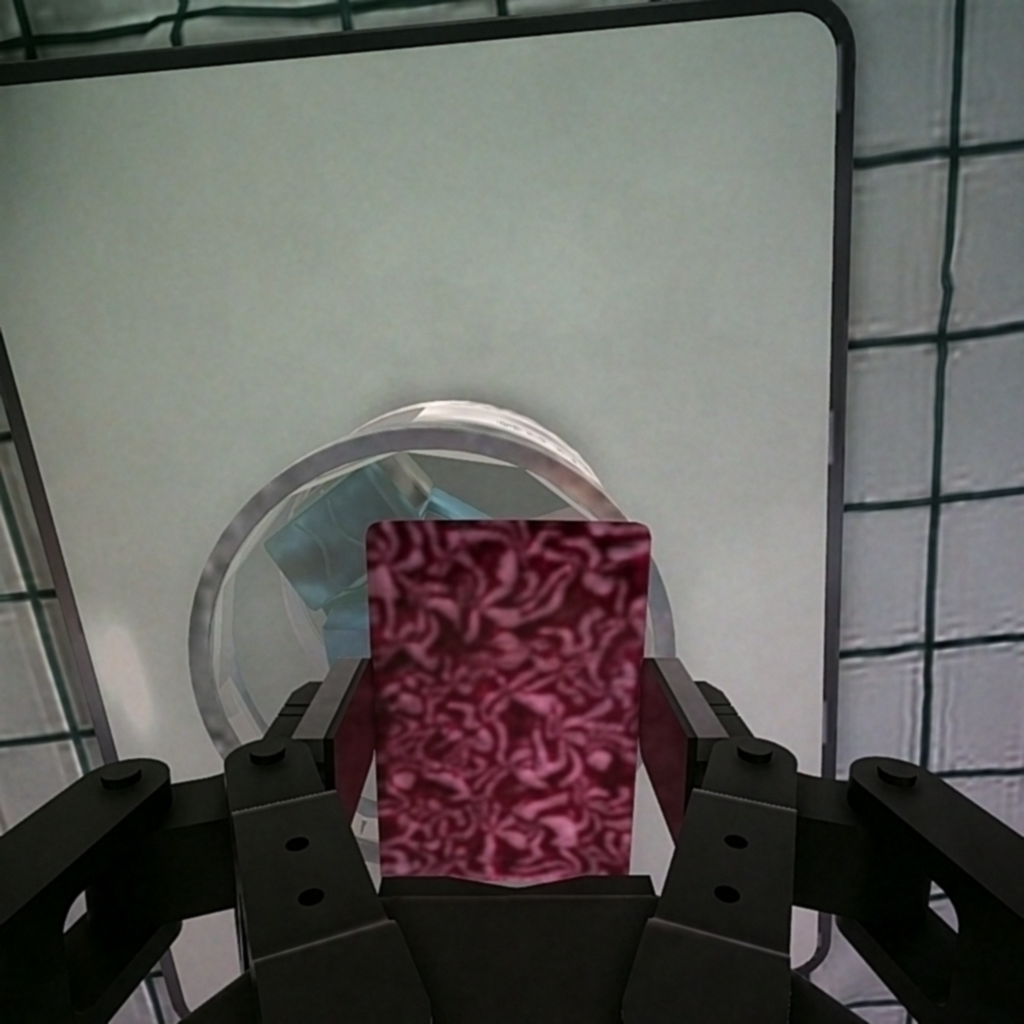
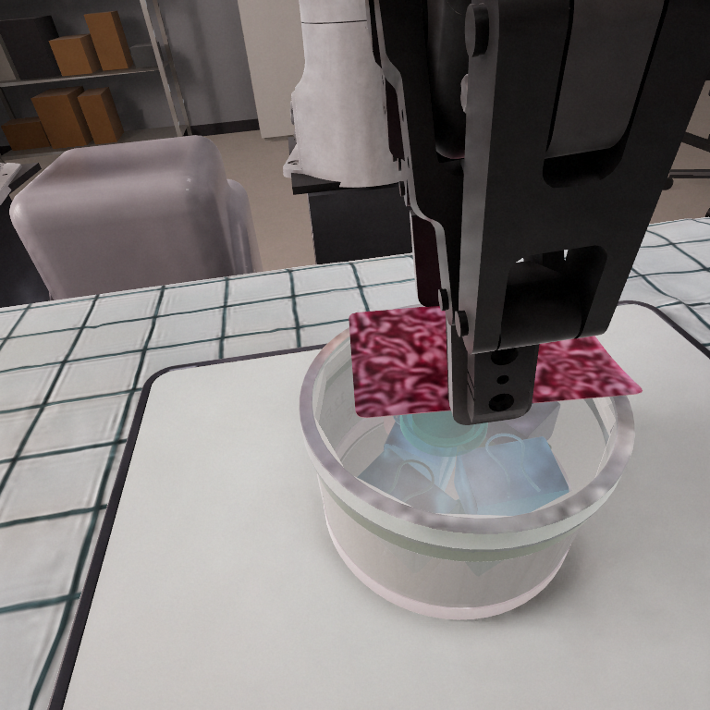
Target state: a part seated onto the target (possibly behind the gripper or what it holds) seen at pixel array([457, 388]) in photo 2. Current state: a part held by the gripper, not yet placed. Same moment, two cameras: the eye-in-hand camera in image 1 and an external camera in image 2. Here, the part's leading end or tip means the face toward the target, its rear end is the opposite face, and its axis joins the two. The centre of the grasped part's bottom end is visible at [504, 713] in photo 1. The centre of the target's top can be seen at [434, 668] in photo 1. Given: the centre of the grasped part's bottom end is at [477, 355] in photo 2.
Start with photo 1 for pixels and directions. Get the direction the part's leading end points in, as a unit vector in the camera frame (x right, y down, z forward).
[-0.02, -0.28, 0.96]
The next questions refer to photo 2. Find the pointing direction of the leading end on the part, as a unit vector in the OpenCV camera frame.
[0.05, 0.78, 0.63]
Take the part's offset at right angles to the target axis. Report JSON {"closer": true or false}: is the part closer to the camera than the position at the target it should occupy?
{"closer": false}
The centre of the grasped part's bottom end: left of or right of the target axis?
right
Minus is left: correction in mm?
-5.3 mm
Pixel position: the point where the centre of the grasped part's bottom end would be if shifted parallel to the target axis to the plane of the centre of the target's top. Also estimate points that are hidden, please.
[476, 357]
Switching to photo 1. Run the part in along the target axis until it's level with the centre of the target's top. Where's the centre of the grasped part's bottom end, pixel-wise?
[504, 710]
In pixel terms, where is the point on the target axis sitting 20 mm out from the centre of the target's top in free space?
[426, 718]
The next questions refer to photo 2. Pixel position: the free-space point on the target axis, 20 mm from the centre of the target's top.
[461, 338]
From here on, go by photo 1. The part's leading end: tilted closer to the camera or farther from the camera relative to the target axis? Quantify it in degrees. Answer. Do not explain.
closer, 1°
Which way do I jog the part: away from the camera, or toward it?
toward
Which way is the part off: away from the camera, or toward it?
away
